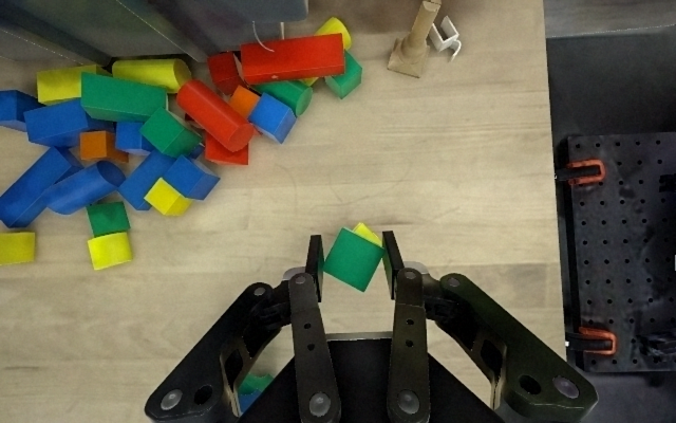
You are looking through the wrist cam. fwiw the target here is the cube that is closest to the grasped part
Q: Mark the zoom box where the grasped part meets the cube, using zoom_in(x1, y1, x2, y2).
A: zoom_in(290, 170, 430, 310)
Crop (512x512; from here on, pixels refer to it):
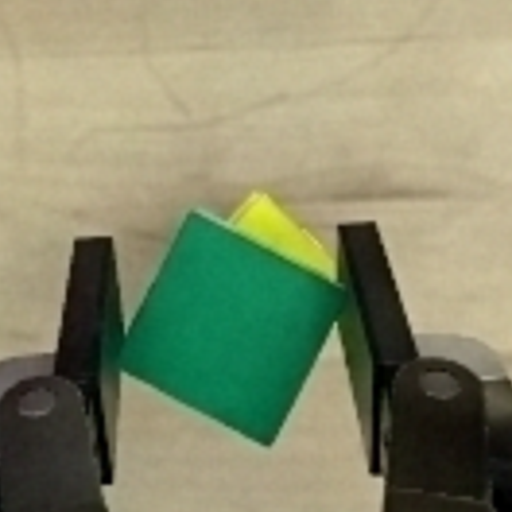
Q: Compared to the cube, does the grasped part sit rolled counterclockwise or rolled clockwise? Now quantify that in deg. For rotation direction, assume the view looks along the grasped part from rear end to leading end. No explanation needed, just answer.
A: 16° counterclockwise
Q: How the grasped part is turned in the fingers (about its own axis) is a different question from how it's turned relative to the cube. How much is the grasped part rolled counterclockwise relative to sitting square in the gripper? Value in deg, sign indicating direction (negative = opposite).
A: -30
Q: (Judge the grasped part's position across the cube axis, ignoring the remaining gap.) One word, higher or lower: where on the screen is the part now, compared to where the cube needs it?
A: lower
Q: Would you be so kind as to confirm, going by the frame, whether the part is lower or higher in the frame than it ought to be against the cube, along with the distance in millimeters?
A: Lower, 1.6 mm
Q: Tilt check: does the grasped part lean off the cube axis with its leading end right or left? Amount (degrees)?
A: 0°
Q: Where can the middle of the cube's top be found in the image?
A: [268, 291]
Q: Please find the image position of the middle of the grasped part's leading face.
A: [228, 306]
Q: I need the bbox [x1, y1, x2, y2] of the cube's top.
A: [167, 190, 369, 392]
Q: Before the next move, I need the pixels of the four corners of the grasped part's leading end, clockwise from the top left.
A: [194, 205], [330, 275], [262, 408], [126, 337]
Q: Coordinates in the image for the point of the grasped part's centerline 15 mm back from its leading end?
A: [229, 317]
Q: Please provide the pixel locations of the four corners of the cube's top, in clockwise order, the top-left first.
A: [261, 190], [369, 290], [274, 392], [167, 292]
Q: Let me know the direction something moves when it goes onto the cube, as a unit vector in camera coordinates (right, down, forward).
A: [0.04, 0.04, 1.00]
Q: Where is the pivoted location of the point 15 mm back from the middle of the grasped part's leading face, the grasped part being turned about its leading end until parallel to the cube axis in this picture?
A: [229, 317]
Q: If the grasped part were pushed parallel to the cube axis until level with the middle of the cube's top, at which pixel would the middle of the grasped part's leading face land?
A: [226, 298]
